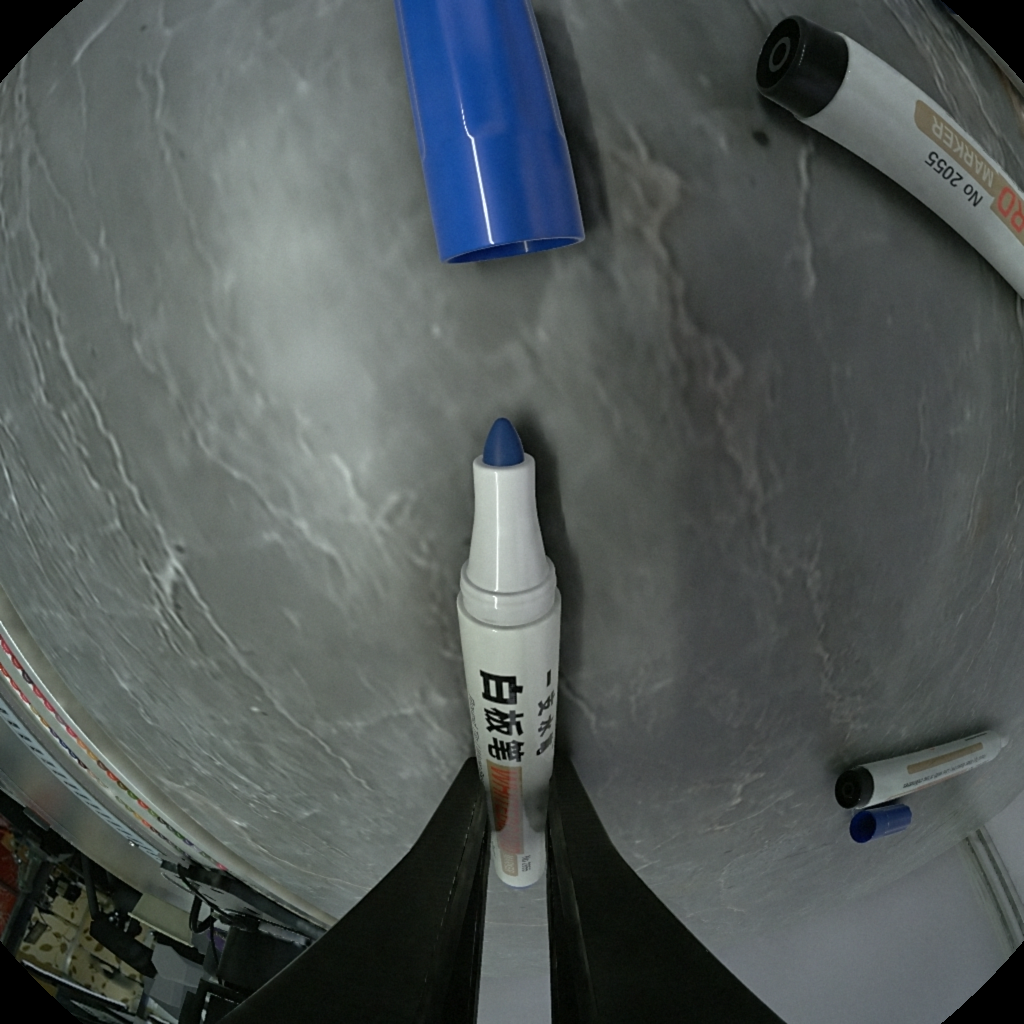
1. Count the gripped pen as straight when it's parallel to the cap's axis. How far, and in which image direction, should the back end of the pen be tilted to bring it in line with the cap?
8° to the right
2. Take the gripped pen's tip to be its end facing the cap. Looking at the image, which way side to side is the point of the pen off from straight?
Right
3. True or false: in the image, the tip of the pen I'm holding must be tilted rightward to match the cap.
False
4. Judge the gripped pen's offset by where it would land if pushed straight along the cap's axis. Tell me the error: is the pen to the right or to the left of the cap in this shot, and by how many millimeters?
To the left, 4.1 millimeters
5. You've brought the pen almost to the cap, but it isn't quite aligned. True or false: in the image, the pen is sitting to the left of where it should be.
True
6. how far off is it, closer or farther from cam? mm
farther, 2.1 mm
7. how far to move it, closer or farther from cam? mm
closer, 2.1 mm
